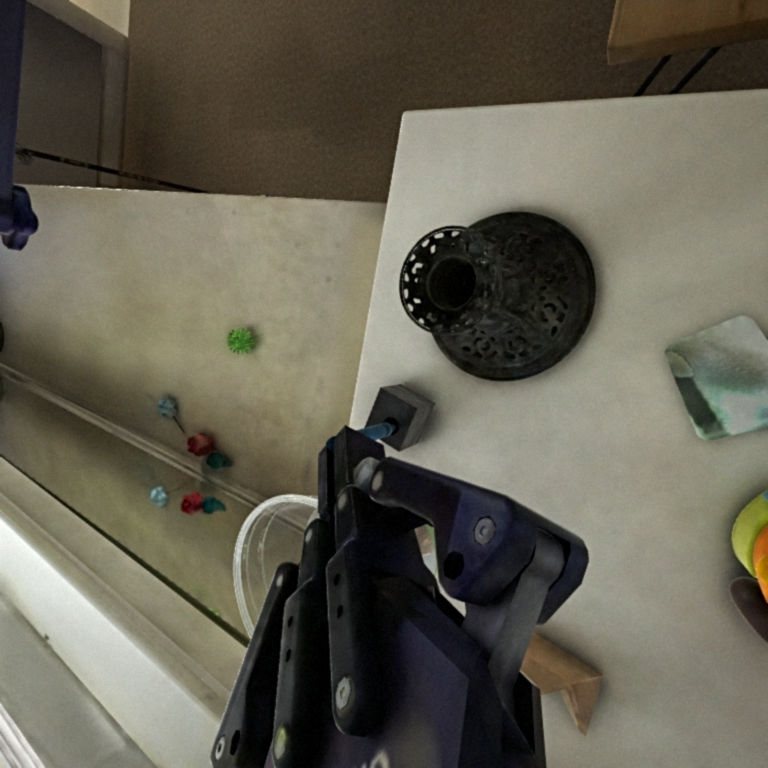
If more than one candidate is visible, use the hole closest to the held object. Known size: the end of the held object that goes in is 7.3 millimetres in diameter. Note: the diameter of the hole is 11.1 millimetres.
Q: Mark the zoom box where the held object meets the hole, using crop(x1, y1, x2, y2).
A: crop(350, 370, 450, 470)
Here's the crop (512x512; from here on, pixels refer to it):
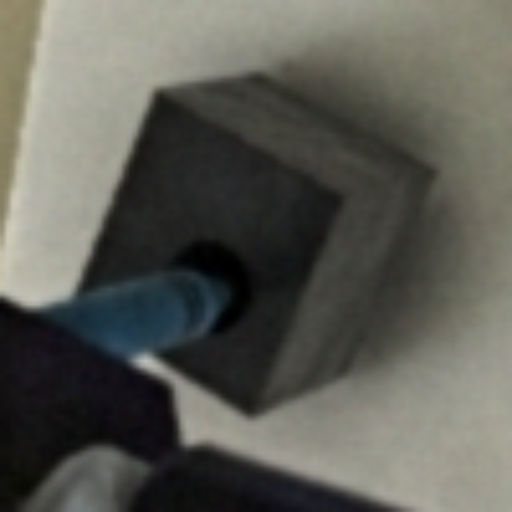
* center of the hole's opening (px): [207, 287]
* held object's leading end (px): [218, 293]
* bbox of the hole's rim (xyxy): [166, 240, 249, 333]
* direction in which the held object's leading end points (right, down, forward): [0.33, 0.00, 0.94]
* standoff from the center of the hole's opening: 0 mm
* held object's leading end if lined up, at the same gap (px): [205, 287]
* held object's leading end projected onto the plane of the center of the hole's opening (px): [220, 292]
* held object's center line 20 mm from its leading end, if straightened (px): [131, 323]
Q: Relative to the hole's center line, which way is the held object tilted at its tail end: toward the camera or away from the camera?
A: toward
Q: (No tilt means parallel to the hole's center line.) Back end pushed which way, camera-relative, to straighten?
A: Away from the camera.
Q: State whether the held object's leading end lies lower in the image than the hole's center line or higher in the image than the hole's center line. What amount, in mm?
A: 1 mm lower
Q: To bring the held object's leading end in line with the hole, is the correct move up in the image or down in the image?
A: up
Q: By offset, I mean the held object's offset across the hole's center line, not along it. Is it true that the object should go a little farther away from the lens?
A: Yes
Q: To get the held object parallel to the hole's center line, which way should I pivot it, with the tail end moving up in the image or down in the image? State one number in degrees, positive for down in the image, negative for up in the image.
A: 0.5
